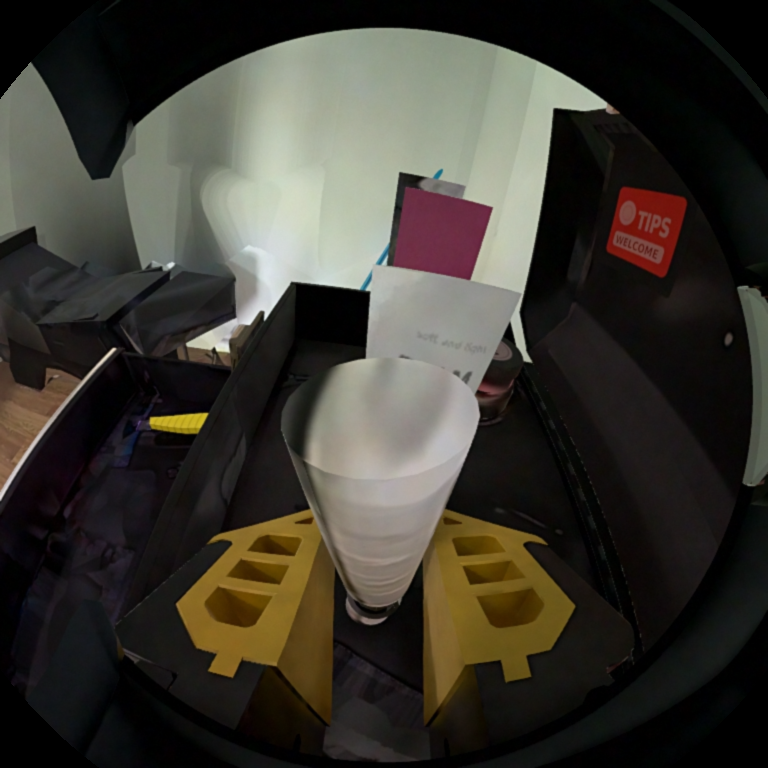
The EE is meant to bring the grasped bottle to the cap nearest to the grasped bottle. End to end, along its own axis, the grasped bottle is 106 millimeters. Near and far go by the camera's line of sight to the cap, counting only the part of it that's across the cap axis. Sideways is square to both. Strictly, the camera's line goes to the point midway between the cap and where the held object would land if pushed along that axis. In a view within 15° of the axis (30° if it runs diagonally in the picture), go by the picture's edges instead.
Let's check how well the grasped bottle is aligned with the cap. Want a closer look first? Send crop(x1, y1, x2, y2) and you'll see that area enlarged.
crop(320, 520, 430, 630)
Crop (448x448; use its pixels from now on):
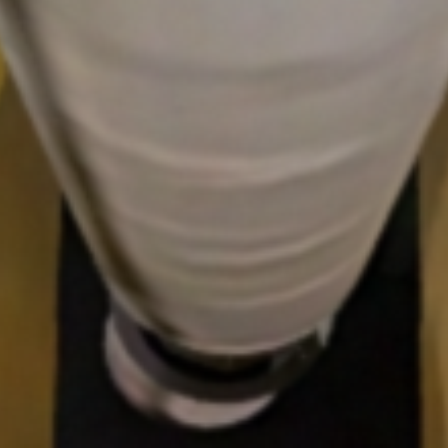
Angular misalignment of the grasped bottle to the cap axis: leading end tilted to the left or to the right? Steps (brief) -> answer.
Leading end at (226, 295)
50 mm back along its center line: (232, 114)
If it were straight, that would be at (323, 120)
The difference has a component of 81.6 px to the left
At about 13.94 px/mm, that's 81.6 / 13.94 = 5.9 mm
Its rear end leans asin(5.9 / 50) = 7° that way, so its leading end points to the right
Answer: right
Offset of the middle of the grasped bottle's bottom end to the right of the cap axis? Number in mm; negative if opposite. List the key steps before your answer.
Leading end at (226, 295), cap at (221, 301)
Gap along the axis ≈ 3.6 mm
Pushed straight in, it lands at (221, 303)
Its miss has a component of 1.0 px to the right
Scale that way ≈ 9.47 px/mm
Offset = 1.0 / 9.47 = 0.1 mm
Answer: 0.1
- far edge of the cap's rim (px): (261, 231)
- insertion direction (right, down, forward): [-0.16, 0.77, 0.62]
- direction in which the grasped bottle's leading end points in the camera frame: [-0.03, 0.78, 0.62]
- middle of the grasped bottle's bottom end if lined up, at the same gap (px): (226, 292)
